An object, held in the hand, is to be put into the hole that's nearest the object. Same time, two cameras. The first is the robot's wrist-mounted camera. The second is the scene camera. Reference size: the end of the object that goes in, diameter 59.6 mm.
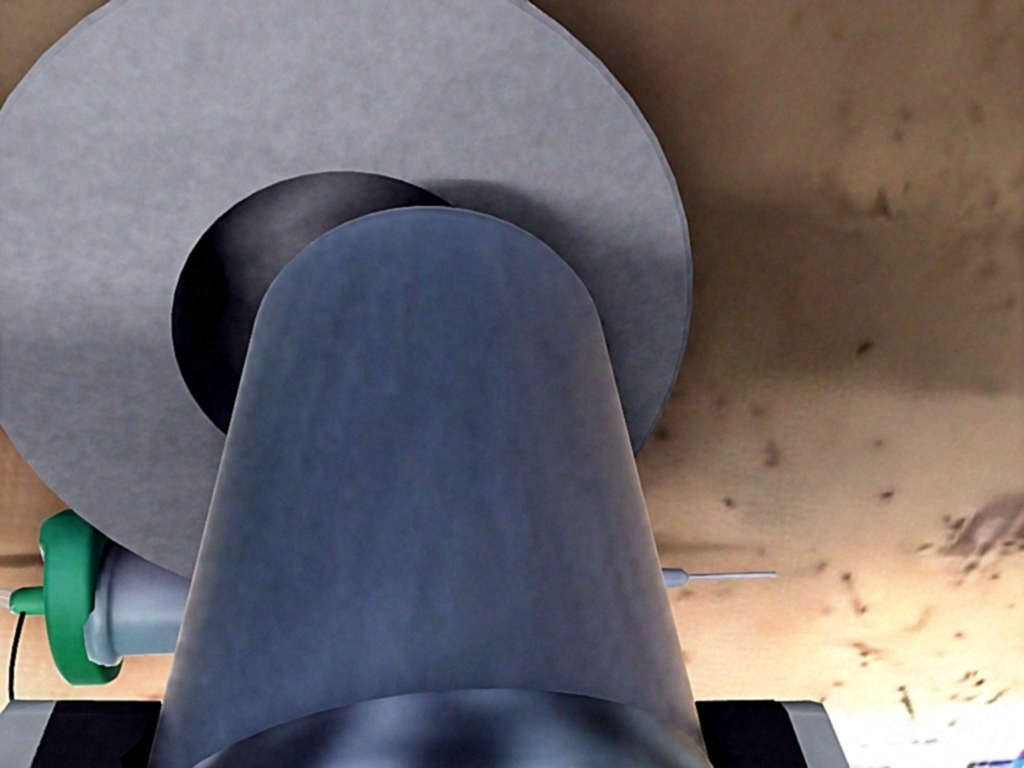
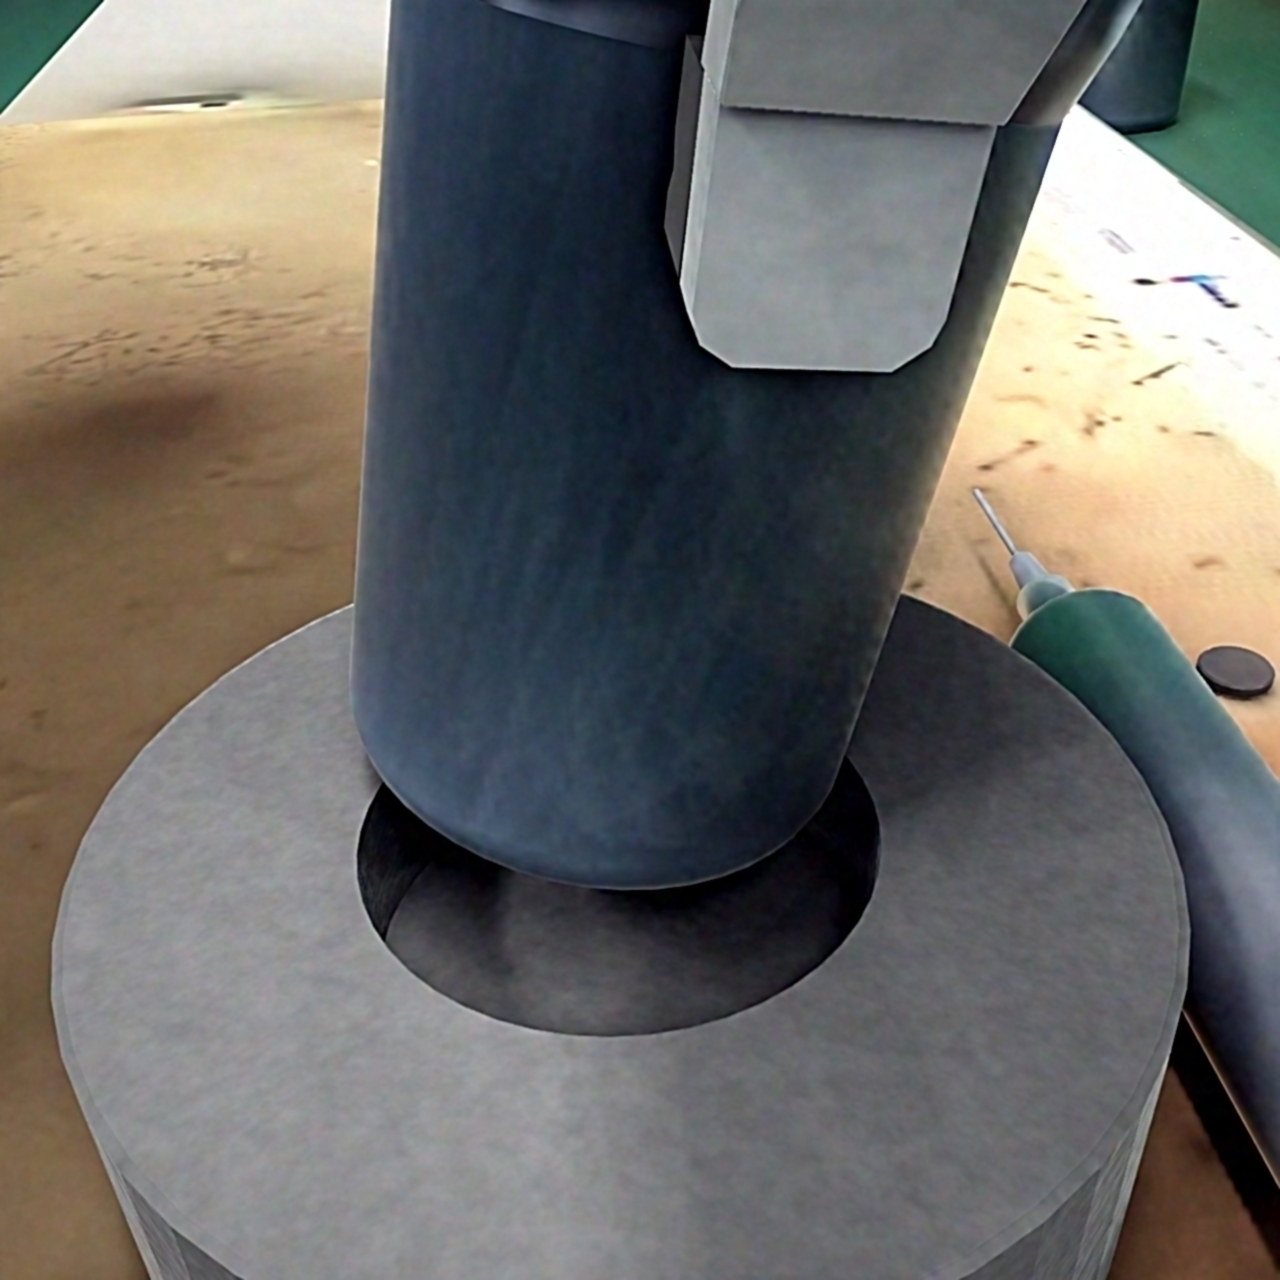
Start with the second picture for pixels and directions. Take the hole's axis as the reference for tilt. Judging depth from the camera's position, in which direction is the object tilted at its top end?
Toward the camera's position

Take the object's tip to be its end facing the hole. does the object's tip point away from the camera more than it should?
yes

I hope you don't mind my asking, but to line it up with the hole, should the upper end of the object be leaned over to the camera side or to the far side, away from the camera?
Far side

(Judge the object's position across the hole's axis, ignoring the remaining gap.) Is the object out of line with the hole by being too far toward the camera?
No

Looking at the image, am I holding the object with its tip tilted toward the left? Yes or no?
Yes

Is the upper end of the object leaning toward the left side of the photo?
No

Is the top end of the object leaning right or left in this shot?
Right.

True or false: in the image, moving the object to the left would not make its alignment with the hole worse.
False
